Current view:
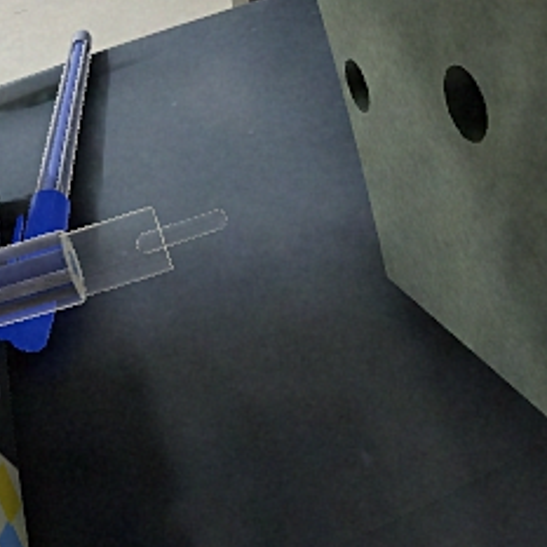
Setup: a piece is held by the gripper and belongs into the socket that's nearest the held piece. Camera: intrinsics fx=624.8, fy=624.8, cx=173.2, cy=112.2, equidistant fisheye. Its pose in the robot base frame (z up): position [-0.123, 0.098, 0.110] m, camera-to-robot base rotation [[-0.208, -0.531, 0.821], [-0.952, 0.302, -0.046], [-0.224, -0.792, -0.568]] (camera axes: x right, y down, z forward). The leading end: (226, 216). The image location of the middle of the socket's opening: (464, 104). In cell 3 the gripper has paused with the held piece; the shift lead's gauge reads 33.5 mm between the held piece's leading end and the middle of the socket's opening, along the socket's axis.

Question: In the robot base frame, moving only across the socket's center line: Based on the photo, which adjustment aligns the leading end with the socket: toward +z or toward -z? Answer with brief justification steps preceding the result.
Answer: Move toward the bottom of the picture ≈ -3.2 mm, along [-0.69, 0.00, -0.72]
Move further from the camera ≈ 1.1 mm, along [0.72, 0.00, -0.69]
z: -3.2 × -0.72 + 1.1 × -0.69 = 1.5 mm
Final answer: +z
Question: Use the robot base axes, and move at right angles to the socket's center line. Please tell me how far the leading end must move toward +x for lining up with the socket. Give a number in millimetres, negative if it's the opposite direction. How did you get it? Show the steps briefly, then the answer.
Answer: Move toward the bottom of the picture ≈ -3.2 mm, along [-0.69, 0.00, -0.72]
Move further from the camera ≈ 1.1 mm, along [0.72, 0.00, -0.69]
x: -3.2 × -0.69 + 1.1 × 0.72 = 3.0 mm
Final answer: 3.0
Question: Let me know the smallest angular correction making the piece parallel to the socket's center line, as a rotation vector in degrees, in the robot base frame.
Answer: [0, 0, -1]
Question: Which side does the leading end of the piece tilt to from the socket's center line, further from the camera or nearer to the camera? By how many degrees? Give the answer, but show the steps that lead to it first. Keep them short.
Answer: If it were straight, the piece would be seen about 86° from end-on
It's seen about 85° from end-on
Its back end leans 86 - 85 = 1° nearer to the camera, so its leading end points further from the camera
Final answer: 1° further
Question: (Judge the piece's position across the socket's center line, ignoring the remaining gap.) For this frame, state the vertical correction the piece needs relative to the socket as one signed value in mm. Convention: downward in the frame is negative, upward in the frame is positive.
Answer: +3.2 mm
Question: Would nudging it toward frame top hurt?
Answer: No
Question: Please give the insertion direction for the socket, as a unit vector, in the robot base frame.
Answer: [0.00, -1.00, 0.00]
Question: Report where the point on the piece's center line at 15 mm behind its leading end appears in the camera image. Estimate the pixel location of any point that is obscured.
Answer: (101, 256)
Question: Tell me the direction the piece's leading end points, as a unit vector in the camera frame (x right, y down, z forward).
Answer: [0.95, -0.31, 0.06]
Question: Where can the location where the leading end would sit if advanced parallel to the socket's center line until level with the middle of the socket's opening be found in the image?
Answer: (476, 126)
